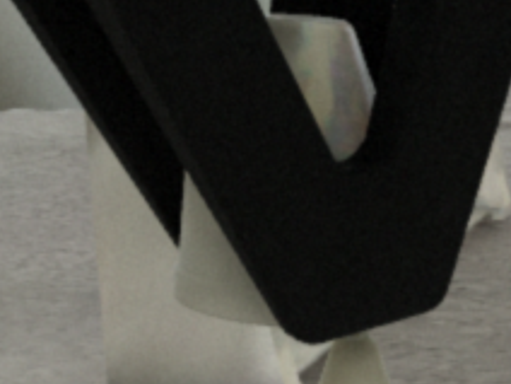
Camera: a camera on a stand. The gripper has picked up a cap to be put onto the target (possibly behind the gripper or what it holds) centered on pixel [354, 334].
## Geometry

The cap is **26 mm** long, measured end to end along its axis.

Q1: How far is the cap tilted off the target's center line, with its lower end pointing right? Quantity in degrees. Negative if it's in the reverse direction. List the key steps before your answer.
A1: Lower end at (275, 302)
20 mm back along its center line: (295, 83)
If it were straight, that would be at (266, 86)
The difference has a component of 29.1 px right
At about 11.28 px/mm, that's 29.1 / 11.28 = 2.6 mm
Its top leans asin(2.6 / 20) = 7° that way, so its lower end points left
Final answer: -7

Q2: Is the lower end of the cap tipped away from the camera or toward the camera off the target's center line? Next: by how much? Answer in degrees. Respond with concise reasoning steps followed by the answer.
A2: If it were straight, the cap would be seen about 72° from end-on
It's seen about 77° from end-on
Its top leans 77 - 72 = 5° away from the camera, so its lower end points toward the camera
Final answer: Toward, 5°

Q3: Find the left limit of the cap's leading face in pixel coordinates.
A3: (171, 293)

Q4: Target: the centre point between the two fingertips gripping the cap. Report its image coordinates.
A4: (320, 304)

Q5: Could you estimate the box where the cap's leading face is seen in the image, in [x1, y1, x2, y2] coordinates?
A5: [171, 278, 379, 329]

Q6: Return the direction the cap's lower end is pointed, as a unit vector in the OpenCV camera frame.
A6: [-0.06, 0.94, 0.33]

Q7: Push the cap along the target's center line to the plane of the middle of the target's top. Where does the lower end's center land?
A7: (276, 340)

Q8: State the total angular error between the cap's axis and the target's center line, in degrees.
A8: 9°
